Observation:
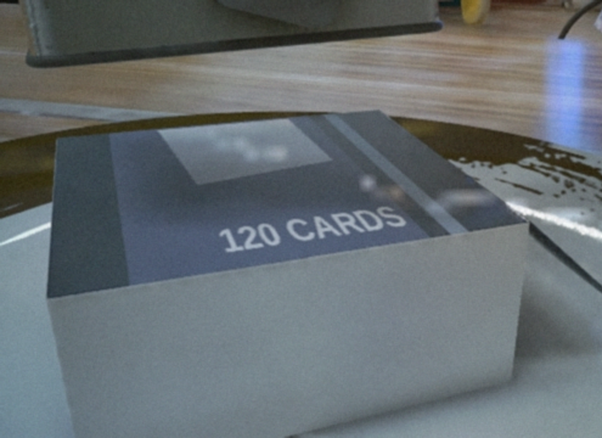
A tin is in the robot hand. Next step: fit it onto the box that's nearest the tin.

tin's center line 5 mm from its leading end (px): [228, 9]
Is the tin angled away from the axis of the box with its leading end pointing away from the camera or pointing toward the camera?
toward
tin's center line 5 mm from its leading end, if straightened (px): [229, 9]
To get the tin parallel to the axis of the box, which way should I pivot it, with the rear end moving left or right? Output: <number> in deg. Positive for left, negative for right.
-3
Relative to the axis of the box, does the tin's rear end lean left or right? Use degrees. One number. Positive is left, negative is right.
3
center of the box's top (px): [266, 173]
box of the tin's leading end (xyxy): [25, 12, 451, 71]
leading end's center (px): [231, 35]
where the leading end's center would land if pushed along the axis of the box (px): [239, 163]
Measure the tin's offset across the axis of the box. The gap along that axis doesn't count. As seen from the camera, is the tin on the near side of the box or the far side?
far
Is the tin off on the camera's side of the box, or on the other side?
the other side
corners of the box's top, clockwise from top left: [54, 136], [383, 108], [538, 221], [42, 299]
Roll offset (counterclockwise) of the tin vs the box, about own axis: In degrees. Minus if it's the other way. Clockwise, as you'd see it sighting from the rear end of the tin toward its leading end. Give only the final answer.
2
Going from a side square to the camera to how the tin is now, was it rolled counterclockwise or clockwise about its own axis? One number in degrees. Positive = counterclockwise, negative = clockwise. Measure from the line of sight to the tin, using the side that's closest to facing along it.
11
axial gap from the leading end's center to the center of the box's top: 27 mm
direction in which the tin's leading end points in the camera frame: [0.04, 0.93, 0.37]
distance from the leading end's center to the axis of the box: 9 mm
